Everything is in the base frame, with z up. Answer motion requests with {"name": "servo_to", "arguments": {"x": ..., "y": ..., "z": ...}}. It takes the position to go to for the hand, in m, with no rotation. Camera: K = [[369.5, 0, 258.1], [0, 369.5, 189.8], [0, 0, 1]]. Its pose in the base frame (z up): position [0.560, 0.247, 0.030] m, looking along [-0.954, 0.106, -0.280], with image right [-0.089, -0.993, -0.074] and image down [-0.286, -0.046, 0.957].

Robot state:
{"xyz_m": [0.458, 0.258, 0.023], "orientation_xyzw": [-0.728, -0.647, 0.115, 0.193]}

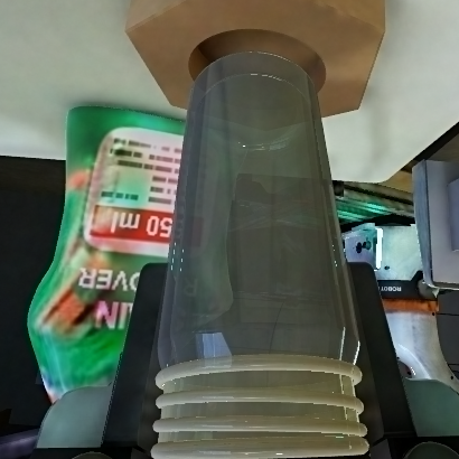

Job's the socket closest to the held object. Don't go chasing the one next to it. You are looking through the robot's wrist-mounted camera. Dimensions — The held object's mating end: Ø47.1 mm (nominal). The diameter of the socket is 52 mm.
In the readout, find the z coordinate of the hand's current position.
0.023 m

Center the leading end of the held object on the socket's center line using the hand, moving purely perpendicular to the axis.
{"name": "servo_to", "arguments": {"x": 0.458, "y": 0.258, "z": 0.023}}

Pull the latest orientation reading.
[-0.728, -0.647, 0.115, 0.193]

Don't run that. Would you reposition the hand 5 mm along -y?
{"name": "servo_to", "arguments": {"x": 0.458, "y": 0.253, "z": 0.023}}
